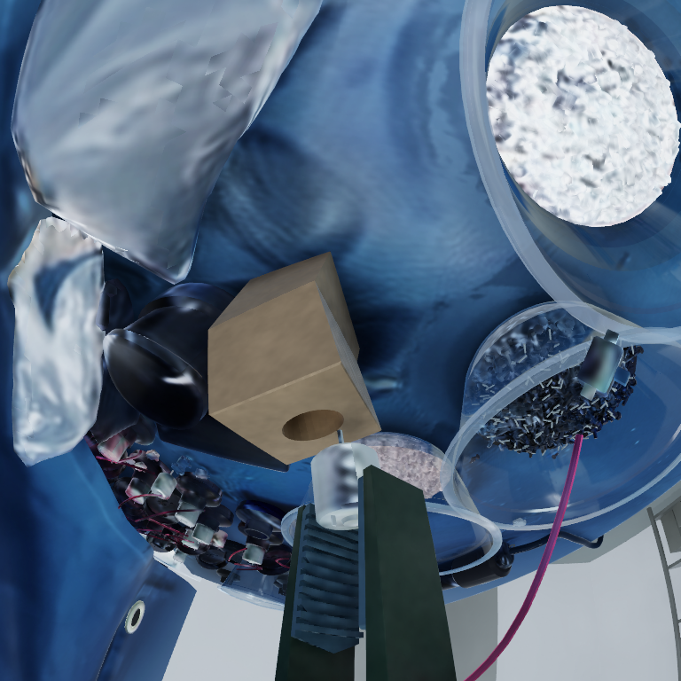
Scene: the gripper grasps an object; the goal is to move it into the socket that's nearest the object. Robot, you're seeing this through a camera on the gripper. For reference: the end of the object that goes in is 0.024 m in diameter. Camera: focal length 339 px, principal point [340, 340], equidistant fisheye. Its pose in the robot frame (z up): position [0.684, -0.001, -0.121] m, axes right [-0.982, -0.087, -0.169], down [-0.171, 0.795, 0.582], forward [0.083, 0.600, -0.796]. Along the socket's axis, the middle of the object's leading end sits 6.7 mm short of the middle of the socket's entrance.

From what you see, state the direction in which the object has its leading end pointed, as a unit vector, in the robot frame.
[0.30, -0.03, -0.95]
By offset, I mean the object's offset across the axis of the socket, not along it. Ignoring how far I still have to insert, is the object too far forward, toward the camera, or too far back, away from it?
It's too far forward.
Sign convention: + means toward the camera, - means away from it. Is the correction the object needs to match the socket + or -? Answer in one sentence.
The correction is -.
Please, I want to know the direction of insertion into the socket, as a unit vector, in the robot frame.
[0.42, -0.18, -0.89]
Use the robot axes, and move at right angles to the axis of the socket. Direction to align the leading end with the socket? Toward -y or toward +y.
+y
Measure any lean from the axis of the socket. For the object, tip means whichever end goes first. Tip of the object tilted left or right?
Right
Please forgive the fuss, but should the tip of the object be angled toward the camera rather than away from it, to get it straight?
Yes
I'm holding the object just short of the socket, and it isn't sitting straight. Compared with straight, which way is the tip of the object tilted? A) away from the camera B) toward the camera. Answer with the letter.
A
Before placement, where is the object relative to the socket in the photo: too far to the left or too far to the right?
It's too far to the right.
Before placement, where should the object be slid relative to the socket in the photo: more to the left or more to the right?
It should be slid more to the left.
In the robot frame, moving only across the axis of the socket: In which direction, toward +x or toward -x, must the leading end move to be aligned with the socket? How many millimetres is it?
8.0 mm +x
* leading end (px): [339, 430]
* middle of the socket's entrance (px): [313, 426]
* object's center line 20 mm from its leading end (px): [346, 476]
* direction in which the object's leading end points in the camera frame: [-0.13, -0.63, 0.77]
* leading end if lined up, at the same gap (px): [316, 441]
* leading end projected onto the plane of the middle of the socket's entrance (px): [335, 415]
